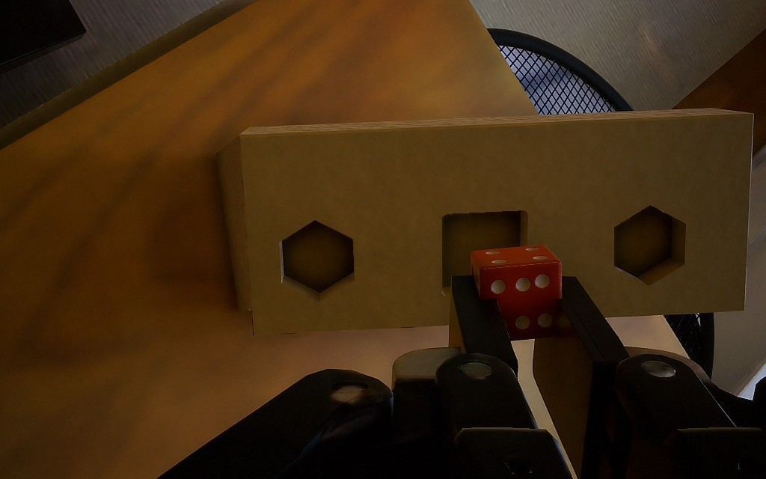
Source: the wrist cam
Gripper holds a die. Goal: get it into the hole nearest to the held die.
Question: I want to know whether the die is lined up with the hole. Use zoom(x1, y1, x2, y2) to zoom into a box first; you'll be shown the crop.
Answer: zoom(380, 130, 610, 360)
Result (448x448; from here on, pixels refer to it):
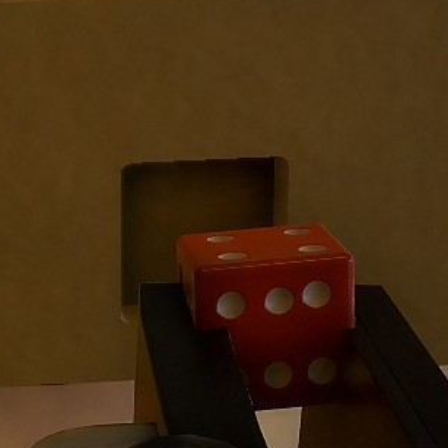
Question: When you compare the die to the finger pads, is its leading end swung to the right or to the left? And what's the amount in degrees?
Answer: 1° left
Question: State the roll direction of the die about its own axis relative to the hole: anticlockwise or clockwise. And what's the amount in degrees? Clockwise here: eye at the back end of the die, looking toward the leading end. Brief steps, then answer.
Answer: Across its leading end, its midline runs from (176, 304) to (325, 290)
Matched to the hole, that would run from (176, 301) to (325, 293)
So it's rolled about 3° anticlockwise
So: 3° anticlockwise
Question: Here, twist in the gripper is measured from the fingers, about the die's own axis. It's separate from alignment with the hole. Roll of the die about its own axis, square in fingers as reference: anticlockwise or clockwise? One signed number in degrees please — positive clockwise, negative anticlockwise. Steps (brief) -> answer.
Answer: Across its leading end, its midline runs from (176, 304) to (325, 290)
Square in the fingers, that would run from (176, 297) to (325, 297)
So it's rolled about 5° anticlockwise
So: -5
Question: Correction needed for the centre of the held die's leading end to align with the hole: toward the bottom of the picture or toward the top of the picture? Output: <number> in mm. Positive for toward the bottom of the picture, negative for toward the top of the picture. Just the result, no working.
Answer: +2.7
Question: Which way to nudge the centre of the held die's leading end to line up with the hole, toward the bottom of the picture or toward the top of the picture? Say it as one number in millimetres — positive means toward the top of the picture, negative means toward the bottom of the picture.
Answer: -2.7
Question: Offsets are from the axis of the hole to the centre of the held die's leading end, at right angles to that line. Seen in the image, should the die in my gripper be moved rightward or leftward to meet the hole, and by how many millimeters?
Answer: Rightward, 1.5 mm
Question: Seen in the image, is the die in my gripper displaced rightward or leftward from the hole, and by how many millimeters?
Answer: Leftward, 1.5 mm
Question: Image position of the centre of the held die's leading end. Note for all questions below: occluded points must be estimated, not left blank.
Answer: (250, 297)
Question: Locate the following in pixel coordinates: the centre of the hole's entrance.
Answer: (204, 240)
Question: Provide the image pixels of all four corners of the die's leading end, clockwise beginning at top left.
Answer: (171, 234), (321, 220), (328, 359), (181, 373)
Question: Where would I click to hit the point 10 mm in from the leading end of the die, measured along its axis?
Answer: (271, 322)
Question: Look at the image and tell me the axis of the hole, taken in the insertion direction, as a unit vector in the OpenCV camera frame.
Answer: [-0.05, -0.20, 0.98]
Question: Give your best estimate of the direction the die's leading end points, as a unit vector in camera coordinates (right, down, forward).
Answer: [-0.05, -0.19, 0.98]
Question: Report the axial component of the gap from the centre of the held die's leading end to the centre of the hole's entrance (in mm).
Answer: 38.5
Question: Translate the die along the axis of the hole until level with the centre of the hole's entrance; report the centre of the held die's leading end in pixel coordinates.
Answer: (191, 219)
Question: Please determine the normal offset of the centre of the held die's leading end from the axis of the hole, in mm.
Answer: 3.1
